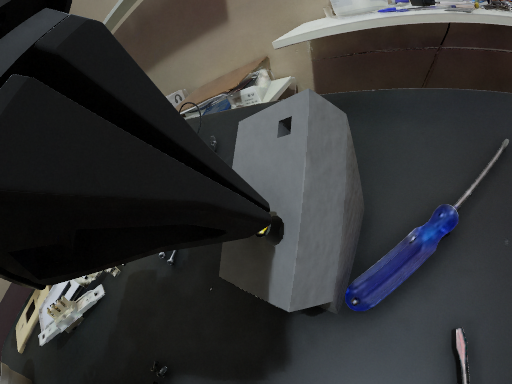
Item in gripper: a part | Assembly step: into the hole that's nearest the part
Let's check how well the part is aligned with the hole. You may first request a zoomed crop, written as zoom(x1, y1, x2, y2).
zoom(220, 200, 320, 300)
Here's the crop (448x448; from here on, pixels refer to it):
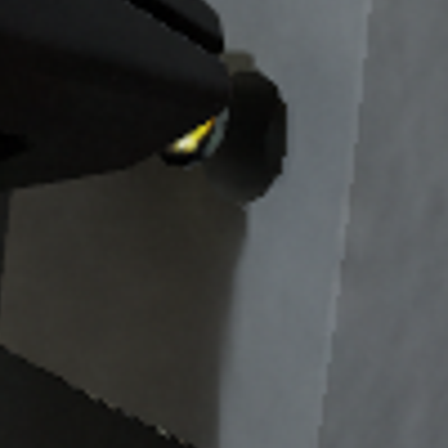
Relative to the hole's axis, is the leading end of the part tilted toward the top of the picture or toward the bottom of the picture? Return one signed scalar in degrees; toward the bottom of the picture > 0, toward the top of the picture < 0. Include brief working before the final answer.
Leading end at (200, 108)
10 mm back along its center line: (97, 97)
If it were straight, that would be at (99, 95)
The difference has a component of 1.8 px toward the bottom of the picture
At about 12.92 px/mm, that's 1.8 / 12.92 = 0.1 mm
Its back end leans asin(0.1 / 10) = 1° that way, so its leading end points toward the top of the picture
Answer: -1
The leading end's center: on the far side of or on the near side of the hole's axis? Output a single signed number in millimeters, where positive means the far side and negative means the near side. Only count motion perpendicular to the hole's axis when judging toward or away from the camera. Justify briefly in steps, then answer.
Leading end at (200, 108), hole at (241, 136)
Gap along the axis ≈ 1.9 mm
Pushed straight in, it lands at (217, 110)
Its miss has a component of 27.1 px to the far side
Scale that way ≈ 7.81 px/mm
Offset = 27.1 / 7.81 = 3.5 mm
Answer: +3.5
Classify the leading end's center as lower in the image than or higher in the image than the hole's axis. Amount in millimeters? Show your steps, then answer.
Leading end at (200, 108), hole at (241, 136)
Gap along the axis ≈ 1.9 mm
Pushed straight in, it lands at (217, 110)
Its miss has a component of 23.8 px toward the top of the picture
Scale that way ≈ 12.11 px/mm
Offset = 23.8 / 12.11 = 2.0 mm
Answer: higher, 2.0 mm
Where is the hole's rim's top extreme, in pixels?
(249, 68)
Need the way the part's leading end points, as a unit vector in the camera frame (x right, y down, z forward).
[0.81, 0.16, 0.56]
